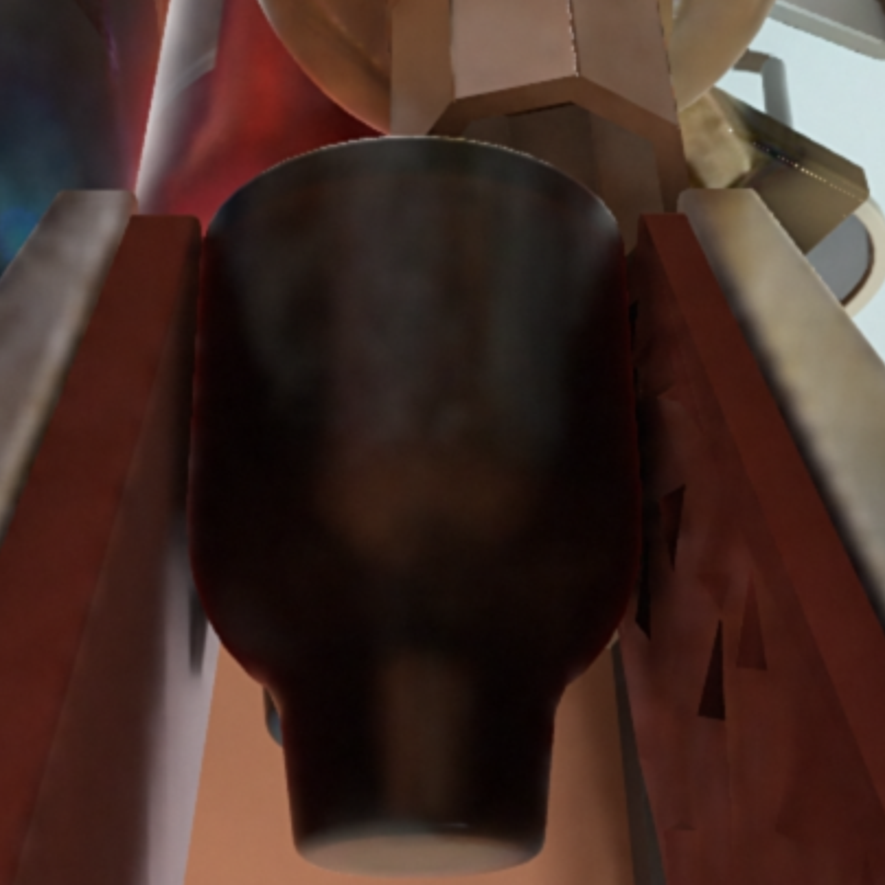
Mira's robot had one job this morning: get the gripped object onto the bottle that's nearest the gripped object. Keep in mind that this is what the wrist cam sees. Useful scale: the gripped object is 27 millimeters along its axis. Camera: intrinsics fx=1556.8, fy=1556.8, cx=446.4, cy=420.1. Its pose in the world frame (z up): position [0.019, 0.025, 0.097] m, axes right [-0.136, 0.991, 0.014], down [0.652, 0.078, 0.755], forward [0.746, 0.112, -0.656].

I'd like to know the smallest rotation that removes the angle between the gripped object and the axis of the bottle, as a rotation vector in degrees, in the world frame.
[2, -14, 0]
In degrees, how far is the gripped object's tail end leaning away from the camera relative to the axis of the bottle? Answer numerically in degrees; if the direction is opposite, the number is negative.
14
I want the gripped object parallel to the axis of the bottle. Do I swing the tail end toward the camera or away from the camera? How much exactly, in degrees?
toward, 14 deg
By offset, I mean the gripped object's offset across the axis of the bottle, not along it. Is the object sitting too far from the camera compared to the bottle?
No
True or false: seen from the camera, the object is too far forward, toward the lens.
True
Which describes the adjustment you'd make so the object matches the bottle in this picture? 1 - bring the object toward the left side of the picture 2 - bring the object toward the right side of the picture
2
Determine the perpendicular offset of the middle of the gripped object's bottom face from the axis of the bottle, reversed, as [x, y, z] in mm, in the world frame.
[-0.3, 6.3, 0.0]
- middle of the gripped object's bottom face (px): (413, 260)
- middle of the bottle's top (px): (543, 201)
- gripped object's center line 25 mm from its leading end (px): (416, 803)
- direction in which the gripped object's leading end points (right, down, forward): [-0.01, -0.89, 0.45]
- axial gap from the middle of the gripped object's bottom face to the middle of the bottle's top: 4.7 mm
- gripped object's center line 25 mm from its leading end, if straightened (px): (413, 742)
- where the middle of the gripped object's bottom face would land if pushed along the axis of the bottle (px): (413, 193)
